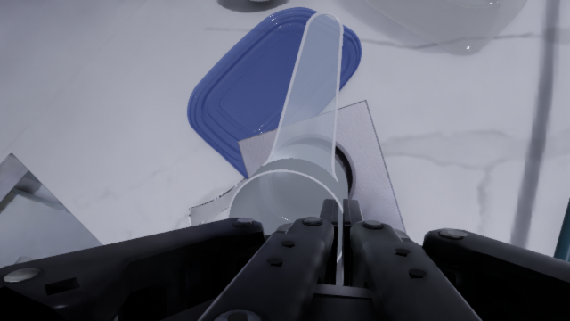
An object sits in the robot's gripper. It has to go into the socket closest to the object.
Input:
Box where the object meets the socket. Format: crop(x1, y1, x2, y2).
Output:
crop(240, 110, 400, 270)
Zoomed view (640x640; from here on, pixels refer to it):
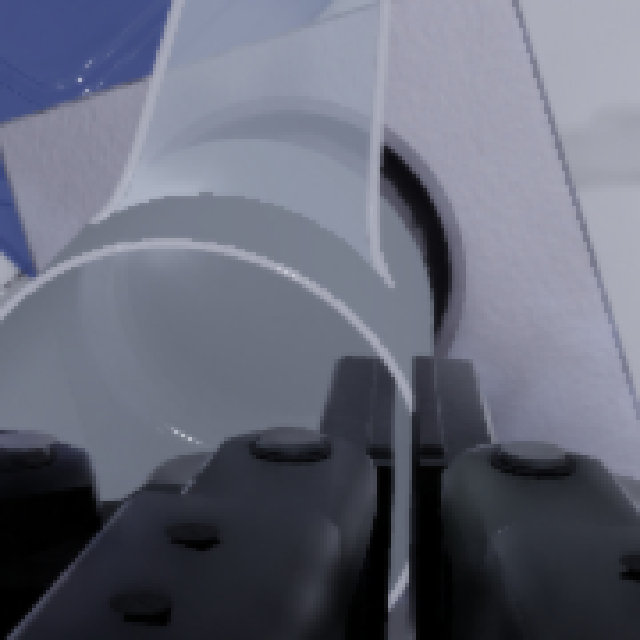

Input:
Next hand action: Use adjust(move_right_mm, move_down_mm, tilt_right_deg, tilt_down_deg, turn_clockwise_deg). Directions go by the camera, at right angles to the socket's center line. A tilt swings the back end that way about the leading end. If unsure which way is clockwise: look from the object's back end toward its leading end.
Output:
adjust(1.1, -1.6, 0, -12, 0)

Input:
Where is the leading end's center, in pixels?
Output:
(254, 305)

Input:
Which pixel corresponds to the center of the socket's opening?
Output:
(284, 274)

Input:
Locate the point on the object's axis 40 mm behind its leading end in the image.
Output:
(196, 441)

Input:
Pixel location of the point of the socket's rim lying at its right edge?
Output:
(450, 277)

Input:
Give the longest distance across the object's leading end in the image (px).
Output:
347 px

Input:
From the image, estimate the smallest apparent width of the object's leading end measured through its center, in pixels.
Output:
320 px

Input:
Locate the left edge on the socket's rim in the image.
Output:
(126, 270)

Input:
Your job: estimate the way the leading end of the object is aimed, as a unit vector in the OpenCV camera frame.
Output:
[0.19, -0.27, 0.94]

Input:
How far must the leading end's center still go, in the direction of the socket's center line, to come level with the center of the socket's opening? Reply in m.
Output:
Can't tell exactly from nearly end-on: about 0.0160 to 0.0370 m. A side view would help.

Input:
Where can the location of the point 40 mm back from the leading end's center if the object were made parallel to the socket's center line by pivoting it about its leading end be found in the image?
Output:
(195, 359)

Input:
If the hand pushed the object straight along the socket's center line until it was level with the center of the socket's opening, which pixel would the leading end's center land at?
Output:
(276, 285)
